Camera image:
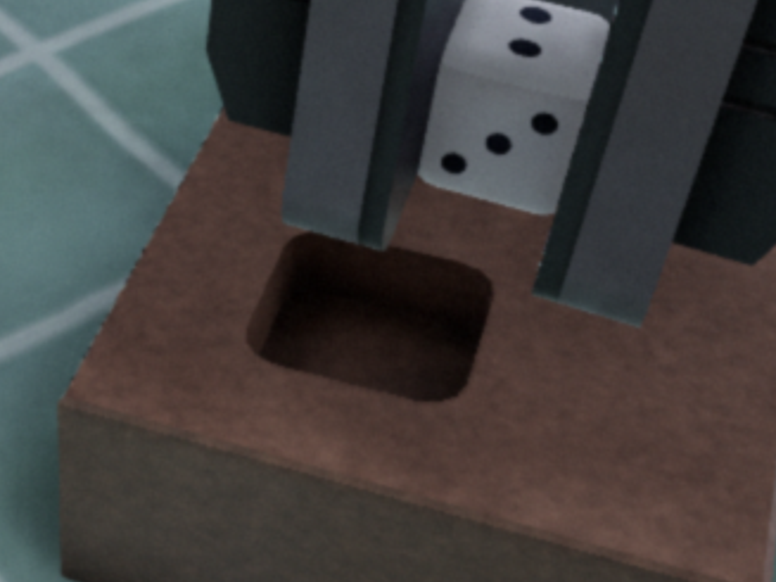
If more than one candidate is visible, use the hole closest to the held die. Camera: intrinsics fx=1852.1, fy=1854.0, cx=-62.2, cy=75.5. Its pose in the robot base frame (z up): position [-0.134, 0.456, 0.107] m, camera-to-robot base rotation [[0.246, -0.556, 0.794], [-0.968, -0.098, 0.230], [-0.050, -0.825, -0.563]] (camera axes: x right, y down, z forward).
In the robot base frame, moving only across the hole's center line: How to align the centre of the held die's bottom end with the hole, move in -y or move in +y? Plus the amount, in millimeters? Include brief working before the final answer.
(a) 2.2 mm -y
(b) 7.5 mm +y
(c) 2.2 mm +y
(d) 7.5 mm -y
Move right ≈ -7.7 mm, along [-0.04, -1.00, 0.00]
Move away from the camera ≈ 4.5 mm, along [1.00, -0.04, 0.00]
y: -7.7 × -1.0 + 4.5 × -0.04 = 7.5 mm
Final answer: b
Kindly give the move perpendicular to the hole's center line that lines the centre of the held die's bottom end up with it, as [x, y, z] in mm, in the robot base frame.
[4.8, 7.5, 0.0]
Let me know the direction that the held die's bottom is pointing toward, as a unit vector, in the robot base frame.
[-0.01, 0.08, -1.00]
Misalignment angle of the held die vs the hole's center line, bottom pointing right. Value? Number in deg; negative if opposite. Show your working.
Bottom at (495, 165)
10 mm back along its center line: (526, 48)
If it were straight, that would be at (513, 48)
The difference has a component of 12.8 px right
At about 15.36 px/mm, that's 12.8 / 15.36 = 0.8 mm
Its upper end leans asin(0.8 / 10) = 5° that way, so its bottom points left
Final answer: -5
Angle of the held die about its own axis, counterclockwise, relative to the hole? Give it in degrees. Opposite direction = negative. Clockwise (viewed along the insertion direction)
1
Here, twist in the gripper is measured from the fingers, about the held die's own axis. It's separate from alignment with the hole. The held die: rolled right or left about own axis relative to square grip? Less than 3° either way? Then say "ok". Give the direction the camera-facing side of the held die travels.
ok
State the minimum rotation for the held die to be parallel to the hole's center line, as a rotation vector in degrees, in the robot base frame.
[-5, -1, 0]
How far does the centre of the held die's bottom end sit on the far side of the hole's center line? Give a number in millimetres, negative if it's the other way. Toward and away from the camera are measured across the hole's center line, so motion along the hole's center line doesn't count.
-4.5
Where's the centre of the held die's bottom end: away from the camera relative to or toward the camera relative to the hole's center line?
toward
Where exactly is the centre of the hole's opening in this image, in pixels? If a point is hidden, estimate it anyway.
(370, 311)
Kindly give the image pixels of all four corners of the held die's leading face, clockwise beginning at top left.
(433, 103), (586, 144), (564, 232), (401, 187)
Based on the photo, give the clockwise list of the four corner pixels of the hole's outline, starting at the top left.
(294, 223), (501, 271), (457, 412), (234, 353)
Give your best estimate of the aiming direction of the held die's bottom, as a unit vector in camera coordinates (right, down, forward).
[-0.03, 0.82, 0.57]
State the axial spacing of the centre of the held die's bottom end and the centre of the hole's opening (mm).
19.3 mm
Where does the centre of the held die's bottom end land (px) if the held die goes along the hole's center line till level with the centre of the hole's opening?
(465, 365)
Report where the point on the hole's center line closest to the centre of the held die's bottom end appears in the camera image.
(391, 115)
